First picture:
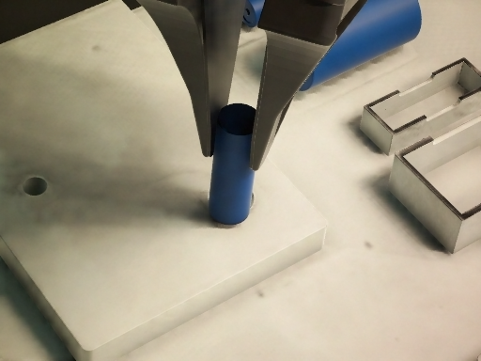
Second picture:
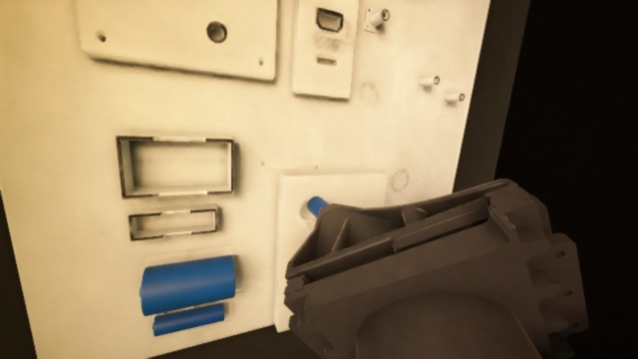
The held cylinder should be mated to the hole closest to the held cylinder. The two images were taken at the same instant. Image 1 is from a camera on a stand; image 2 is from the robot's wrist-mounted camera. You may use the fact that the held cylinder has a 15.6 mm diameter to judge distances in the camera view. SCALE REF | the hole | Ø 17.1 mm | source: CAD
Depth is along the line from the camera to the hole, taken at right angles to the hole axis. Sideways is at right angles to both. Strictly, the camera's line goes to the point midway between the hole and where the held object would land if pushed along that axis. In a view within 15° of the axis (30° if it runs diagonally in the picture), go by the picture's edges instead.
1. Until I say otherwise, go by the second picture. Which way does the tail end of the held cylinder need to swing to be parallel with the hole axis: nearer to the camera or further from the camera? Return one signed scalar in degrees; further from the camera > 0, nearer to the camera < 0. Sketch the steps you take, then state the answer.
If it were straight, the held cylinder would be seen about 31° from end-on
It's seen about 29° from end-on
Its tail end leans 31 - 29 = 2° nearer to the camera, so its leading end points further from the camera
=> 2
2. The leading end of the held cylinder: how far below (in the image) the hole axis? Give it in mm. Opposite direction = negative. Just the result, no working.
-7.6
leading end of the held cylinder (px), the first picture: (228, 209)
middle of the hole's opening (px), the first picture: (230, 197)
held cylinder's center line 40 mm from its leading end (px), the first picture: (237, 136)
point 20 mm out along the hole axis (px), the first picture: (233, 161)
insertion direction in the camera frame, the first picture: [-0.06, 0.66, 0.75]
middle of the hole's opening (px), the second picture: (309, 210)
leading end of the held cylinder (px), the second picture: (315, 204)
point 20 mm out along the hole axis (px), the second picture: (318, 219)
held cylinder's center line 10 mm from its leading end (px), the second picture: (320, 208)
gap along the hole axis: 1.6 mm
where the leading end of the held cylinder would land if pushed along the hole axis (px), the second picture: (314, 204)
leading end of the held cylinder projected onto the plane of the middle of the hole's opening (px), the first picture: (228, 212)
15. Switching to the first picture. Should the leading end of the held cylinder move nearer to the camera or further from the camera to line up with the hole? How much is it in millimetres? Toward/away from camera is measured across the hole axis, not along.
further, 7.6 mm
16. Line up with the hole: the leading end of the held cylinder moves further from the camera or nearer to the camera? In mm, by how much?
further, 7.6 mm
